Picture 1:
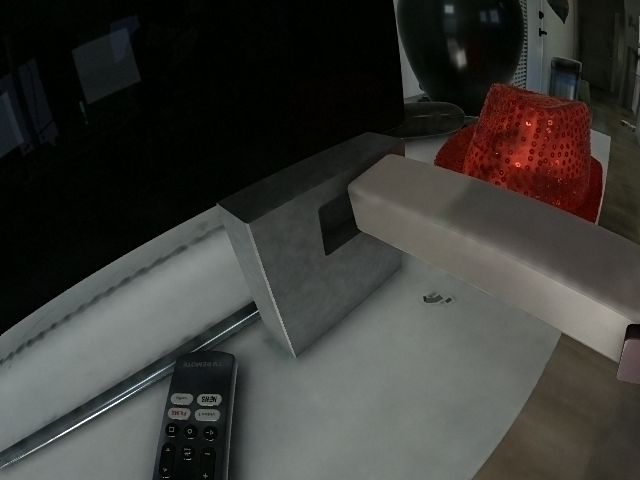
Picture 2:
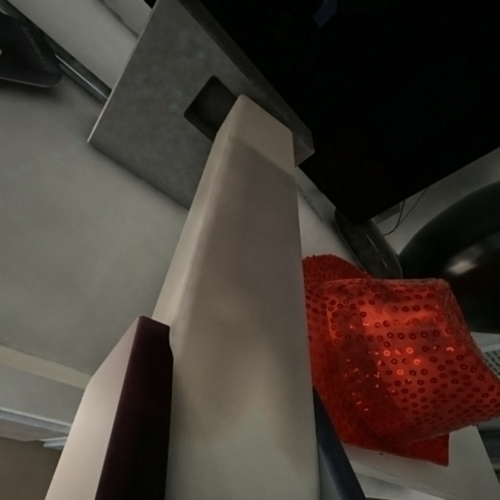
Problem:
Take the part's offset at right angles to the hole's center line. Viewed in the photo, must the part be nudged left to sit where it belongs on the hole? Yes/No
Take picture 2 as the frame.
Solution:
Yes
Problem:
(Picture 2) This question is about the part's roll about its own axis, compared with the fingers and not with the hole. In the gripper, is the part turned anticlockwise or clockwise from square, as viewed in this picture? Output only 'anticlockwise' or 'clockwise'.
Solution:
anticlockwise
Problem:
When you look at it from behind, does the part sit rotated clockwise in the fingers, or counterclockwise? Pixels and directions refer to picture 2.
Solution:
counterclockwise
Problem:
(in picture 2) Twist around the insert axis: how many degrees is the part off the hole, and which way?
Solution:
10°, counterclockwise
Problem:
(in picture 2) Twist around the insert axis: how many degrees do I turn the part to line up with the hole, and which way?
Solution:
10°, clockwise
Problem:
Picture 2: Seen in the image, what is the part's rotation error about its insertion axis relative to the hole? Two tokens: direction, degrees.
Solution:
anticlockwise 10
